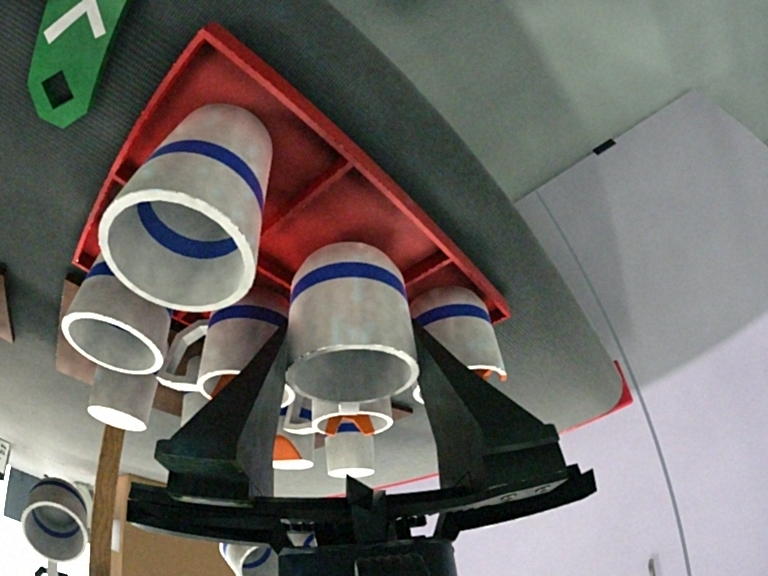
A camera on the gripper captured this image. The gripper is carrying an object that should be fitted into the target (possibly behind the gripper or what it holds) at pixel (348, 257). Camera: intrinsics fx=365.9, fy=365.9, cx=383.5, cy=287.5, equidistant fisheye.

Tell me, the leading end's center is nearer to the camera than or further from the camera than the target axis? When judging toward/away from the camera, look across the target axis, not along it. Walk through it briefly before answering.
Leading end at [347, 276], target at [348, 257]
Gap along the axis ≈ 4.9 mm
Pushed straight in, it lands at [347, 269]
Its miss has a component of 12.1 px further from the camera
Scale that way ≈ 1.34 px/mm
Offset = 12.1 / 1.34 = 9.0 mm
Answer: Further

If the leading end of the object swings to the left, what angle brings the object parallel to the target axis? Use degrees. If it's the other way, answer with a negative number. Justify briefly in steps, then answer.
Leading end at [347, 276]
50 mm back along its center line: [351, 362]
If it were straight, that would be at [350, 363]
The difference has a component of 1.0 px to the right
At about 2.32 px/mm, that's 1.0 / 2.32 = 0.4 mm
Its tail end leans asin(0.4 / 50) = 0° that way
Answer: 0

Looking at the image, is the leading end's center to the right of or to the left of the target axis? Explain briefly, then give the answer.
Leading end at [347, 276], target at [348, 257]
Gap along the axis ≈ 4.9 mm
Pushed straight in, it lands at [347, 269]
Its miss has a component of 2.1 px to the left
Scale that way ≈ 1.95 px/mm
Offset = 2.1 / 1.95 = 1.1 mm
Answer: Left
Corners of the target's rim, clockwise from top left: [244, 257], [353, 165], [450, 258], [346, 318]
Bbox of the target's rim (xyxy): [244, 165, 450, 318]
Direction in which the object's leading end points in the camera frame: [-0.10, -0.76, 0.64]
